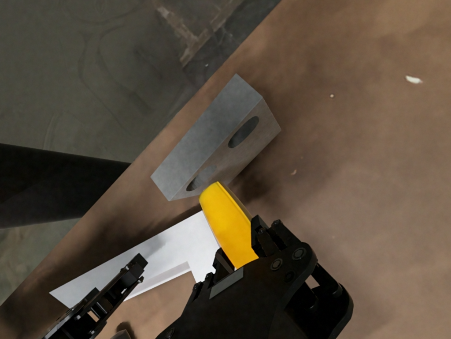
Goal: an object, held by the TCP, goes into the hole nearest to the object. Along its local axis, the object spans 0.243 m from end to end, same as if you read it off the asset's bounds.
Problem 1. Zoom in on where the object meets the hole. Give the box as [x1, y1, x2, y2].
[150, 130, 290, 270]
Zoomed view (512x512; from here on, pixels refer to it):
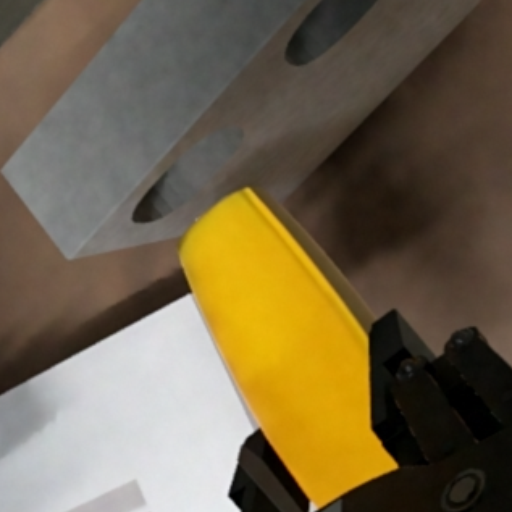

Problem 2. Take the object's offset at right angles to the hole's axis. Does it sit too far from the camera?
Yes.

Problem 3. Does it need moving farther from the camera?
No.

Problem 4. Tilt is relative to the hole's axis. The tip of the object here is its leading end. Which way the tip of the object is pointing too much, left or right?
It points too much to the right.

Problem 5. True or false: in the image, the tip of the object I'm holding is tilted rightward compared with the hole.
True

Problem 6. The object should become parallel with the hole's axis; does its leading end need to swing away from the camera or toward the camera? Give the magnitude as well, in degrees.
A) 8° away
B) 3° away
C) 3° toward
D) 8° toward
D

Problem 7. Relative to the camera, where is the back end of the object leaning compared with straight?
Toward the camera

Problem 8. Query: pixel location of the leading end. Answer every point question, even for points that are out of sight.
(216, 211)

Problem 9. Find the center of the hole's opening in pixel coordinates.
(189, 176)

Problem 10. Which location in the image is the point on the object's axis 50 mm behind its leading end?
(337, 399)

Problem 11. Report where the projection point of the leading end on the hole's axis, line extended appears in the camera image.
(214, 205)

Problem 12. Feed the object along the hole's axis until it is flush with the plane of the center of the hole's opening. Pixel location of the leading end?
(191, 182)
